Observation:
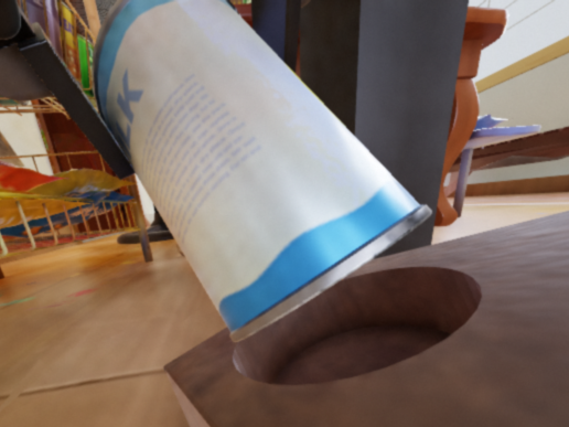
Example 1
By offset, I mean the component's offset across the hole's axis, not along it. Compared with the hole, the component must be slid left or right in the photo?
Left
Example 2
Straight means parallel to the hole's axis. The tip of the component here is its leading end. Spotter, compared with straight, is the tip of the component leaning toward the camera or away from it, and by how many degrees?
Toward the camera, 9°
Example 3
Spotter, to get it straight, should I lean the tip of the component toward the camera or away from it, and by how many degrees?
Away from the camera, 9°
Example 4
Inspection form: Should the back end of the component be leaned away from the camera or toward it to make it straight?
The back end should be leaned 9° toward the camera.
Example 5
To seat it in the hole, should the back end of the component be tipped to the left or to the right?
right
